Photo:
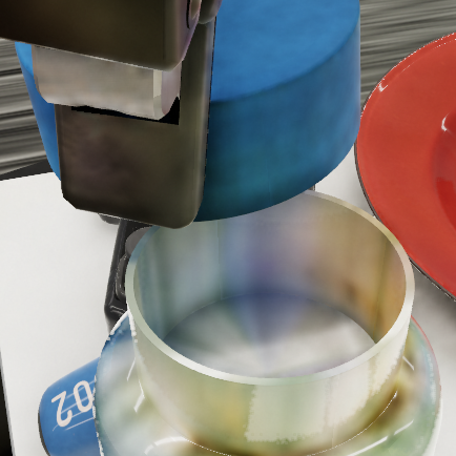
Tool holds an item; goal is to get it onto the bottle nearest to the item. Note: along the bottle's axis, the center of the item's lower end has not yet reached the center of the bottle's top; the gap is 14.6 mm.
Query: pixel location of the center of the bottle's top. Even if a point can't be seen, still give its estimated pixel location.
[269, 274]

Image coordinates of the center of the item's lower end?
[203, 120]

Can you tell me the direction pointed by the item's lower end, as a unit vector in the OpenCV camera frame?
[0.06, 0.67, 0.74]

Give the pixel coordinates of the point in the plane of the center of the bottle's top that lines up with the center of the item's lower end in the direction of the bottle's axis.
[206, 182]

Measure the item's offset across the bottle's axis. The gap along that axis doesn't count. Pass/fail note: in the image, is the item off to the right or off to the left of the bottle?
Off to the left

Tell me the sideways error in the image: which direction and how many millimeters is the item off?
Left, 11.8 mm

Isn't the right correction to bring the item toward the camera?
Yes

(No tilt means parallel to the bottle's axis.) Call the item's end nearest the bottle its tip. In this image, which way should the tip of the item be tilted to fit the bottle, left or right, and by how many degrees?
Left, 5 degrees

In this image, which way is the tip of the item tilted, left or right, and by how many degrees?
Right, 5 degrees
